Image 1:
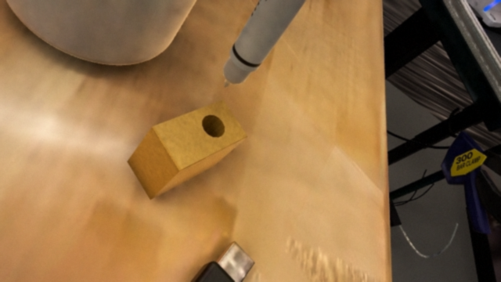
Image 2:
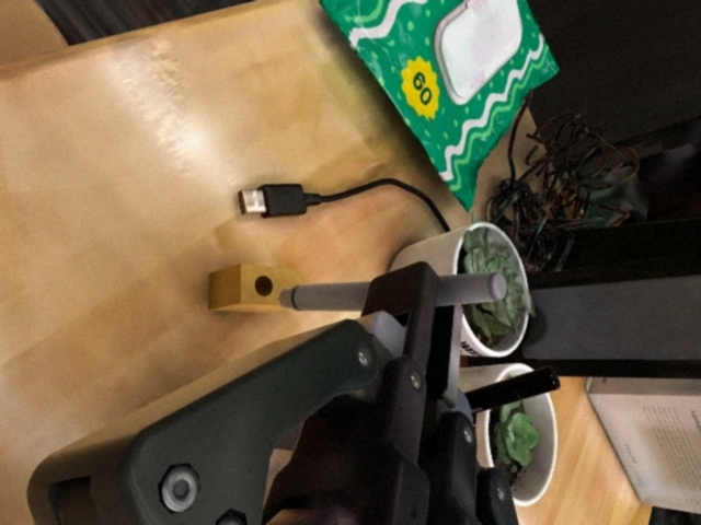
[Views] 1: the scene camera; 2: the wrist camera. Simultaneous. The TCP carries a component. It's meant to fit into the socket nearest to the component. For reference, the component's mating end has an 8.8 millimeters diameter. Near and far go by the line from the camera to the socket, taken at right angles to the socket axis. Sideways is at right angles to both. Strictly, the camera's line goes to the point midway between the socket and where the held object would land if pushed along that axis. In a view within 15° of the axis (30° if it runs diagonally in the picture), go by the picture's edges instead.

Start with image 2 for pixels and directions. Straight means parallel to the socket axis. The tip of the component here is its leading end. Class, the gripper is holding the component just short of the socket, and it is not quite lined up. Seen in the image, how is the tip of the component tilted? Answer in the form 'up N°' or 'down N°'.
up 5°
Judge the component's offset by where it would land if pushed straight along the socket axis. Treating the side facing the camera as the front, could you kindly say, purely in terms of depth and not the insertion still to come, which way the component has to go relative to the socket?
Toward the back
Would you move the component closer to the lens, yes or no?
No
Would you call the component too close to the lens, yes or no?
Yes
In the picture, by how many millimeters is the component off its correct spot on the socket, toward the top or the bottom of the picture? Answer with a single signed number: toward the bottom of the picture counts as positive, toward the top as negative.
+6.8 mm
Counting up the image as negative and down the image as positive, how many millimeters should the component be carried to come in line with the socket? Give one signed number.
-6.8 mm
